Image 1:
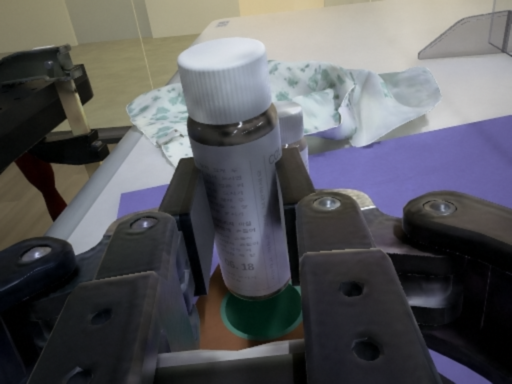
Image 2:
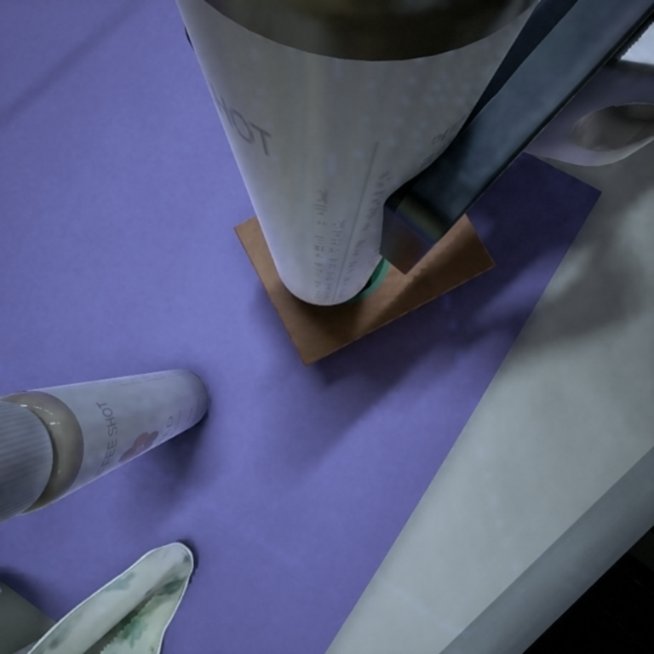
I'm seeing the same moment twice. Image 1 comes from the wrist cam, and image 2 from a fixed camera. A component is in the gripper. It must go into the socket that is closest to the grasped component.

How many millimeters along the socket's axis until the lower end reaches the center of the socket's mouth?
7.7 mm

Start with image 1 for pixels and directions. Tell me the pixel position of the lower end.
(258, 275)

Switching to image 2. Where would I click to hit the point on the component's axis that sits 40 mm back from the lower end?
(335, 142)

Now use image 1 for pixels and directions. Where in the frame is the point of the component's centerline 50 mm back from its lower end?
(237, 152)

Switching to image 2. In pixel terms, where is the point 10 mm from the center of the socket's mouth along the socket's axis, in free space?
(338, 239)

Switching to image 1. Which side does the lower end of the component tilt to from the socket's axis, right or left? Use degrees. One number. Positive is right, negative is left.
+1

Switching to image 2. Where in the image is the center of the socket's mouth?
(338, 252)

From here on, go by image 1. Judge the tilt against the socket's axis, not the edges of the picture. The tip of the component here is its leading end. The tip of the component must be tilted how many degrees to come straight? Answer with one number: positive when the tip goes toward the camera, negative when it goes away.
+6°

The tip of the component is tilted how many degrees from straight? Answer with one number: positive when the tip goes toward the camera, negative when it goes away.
-6°

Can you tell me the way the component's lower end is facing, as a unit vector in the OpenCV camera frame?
[0.12, 0.79, 0.60]

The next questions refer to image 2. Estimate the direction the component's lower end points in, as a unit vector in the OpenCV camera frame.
[-0.04, 0.14, 0.99]

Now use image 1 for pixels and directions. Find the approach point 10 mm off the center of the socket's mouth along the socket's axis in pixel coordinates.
(260, 283)

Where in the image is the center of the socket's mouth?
(263, 304)

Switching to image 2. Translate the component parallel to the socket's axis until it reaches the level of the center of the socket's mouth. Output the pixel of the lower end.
(325, 270)

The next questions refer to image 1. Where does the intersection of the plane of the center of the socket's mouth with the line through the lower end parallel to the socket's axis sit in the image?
(260, 291)

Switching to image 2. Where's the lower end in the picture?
(324, 262)

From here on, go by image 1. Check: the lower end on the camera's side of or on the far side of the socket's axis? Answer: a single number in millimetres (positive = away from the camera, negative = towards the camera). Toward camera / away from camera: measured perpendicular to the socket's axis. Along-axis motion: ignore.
+6.3

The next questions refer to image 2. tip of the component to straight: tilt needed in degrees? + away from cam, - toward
+4°

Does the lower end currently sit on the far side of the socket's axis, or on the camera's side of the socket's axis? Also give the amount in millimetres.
Camera's side, 4.9 mm

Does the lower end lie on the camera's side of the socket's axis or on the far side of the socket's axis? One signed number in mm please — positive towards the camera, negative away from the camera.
+4.9
